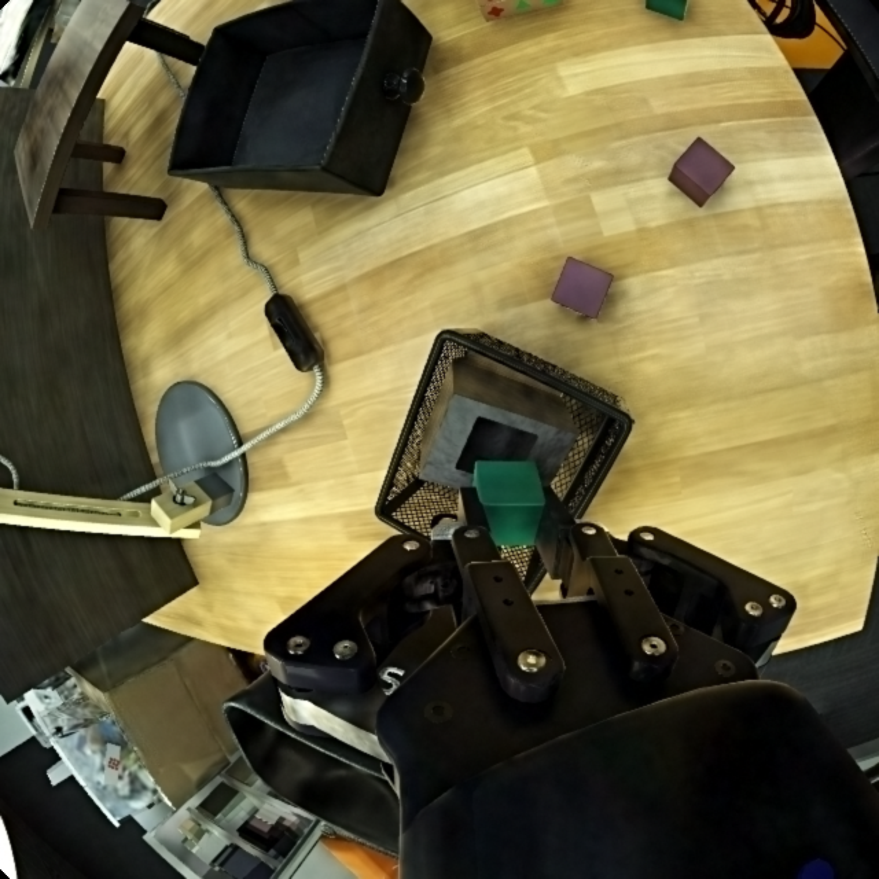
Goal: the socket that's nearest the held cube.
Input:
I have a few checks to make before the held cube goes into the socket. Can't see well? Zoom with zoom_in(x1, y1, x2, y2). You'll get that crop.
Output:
zoom_in(370, 370, 590, 590)
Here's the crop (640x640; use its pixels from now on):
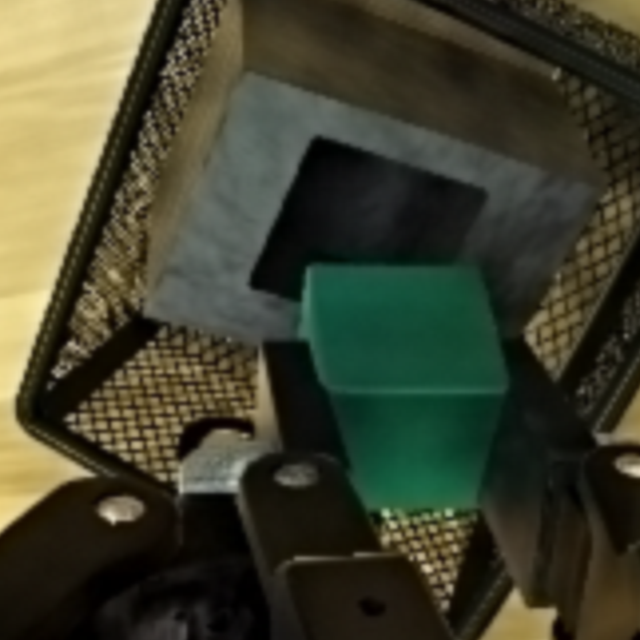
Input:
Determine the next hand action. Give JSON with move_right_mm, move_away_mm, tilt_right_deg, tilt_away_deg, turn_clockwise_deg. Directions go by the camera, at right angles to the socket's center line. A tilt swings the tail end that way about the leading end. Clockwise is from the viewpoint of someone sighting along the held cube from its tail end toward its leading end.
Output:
{"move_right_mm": -0.2, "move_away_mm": -14.5, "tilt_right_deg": 0, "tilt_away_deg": -6, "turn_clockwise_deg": 17}
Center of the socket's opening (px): [366, 240]
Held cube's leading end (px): [383, 326]
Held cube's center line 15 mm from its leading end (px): [396, 399]
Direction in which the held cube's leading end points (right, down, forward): [-0.01, -0.61, 0.79]
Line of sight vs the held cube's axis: 44 degrees
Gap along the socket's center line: 2.1 mm
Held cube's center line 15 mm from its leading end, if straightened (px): [394, 392]
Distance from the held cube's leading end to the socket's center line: 14.5 mm
